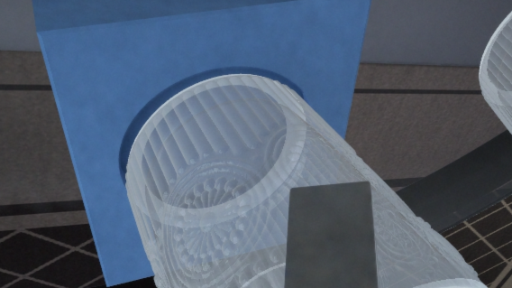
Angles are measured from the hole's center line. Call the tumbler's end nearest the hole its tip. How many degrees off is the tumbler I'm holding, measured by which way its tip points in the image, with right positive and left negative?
-7°
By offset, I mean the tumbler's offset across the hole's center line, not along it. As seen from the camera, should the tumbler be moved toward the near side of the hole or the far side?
far
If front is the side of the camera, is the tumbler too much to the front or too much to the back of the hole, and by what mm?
Too much to the front, 7.2 mm.
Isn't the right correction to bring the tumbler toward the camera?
No
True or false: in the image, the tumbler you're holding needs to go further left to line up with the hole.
False
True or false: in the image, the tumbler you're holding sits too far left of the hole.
True
